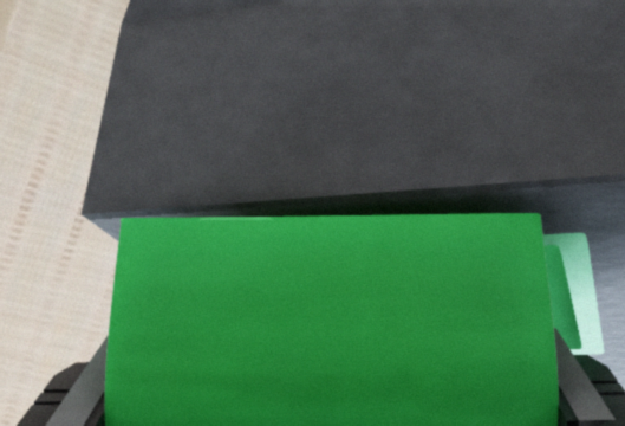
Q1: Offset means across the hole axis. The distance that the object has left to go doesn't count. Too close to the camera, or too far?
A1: Too close.

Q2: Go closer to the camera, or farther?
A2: Farther.

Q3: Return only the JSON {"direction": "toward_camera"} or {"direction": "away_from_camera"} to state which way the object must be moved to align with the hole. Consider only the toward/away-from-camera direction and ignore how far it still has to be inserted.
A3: {"direction": "away_from_camera"}

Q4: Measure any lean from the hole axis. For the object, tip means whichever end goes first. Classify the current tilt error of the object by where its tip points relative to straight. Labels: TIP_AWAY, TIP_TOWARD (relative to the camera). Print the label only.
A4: TIP_AWAY

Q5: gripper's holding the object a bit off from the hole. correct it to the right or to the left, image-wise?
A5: to the right

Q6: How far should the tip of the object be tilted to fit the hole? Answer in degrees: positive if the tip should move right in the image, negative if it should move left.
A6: +4°

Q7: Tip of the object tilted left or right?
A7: Left

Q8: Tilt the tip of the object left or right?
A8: Right

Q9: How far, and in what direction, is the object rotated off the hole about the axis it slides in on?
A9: 17 degrees clockwise

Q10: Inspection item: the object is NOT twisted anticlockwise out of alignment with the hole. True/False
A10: True
